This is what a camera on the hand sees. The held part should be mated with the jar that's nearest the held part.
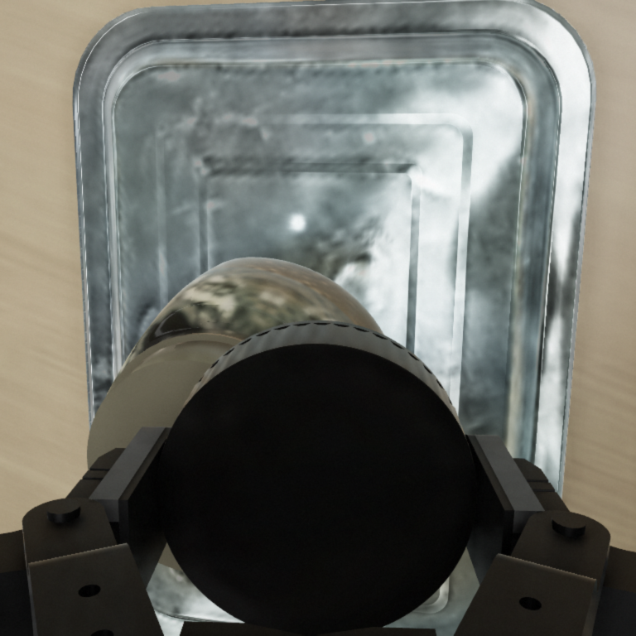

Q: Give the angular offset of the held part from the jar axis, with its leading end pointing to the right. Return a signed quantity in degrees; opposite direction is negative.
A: -10
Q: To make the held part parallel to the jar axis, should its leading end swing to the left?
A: no
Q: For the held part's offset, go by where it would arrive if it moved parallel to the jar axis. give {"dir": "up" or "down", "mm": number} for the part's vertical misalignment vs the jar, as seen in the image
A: {"dir": "up", "mm": 9}
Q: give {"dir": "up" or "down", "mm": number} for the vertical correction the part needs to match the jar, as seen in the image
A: {"dir": "down", "mm": 9}
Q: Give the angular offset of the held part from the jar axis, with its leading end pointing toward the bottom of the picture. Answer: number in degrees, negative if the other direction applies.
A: -2
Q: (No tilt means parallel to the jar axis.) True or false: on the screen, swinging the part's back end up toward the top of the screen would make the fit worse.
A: False
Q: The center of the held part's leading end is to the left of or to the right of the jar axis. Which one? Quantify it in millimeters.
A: right, 33 mm
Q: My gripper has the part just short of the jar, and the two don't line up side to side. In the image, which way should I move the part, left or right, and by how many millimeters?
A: Left, 33 mm
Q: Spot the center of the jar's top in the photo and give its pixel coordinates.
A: (190, 470)
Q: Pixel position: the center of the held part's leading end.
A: (319, 458)
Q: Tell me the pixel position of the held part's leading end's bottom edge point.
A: (319, 586)
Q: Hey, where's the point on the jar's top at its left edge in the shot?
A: (86, 461)
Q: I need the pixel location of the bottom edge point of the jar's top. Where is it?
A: (194, 574)
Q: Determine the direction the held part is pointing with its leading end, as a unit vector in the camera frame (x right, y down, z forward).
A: [0.02, -0.22, 0.98]
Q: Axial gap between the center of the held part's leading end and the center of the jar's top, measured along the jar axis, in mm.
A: 7 mm
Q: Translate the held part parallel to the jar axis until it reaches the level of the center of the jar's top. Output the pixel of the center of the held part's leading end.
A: (325, 447)
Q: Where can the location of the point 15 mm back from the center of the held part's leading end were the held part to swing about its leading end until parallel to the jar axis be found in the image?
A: (304, 487)
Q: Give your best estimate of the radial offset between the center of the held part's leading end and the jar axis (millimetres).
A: 34 mm
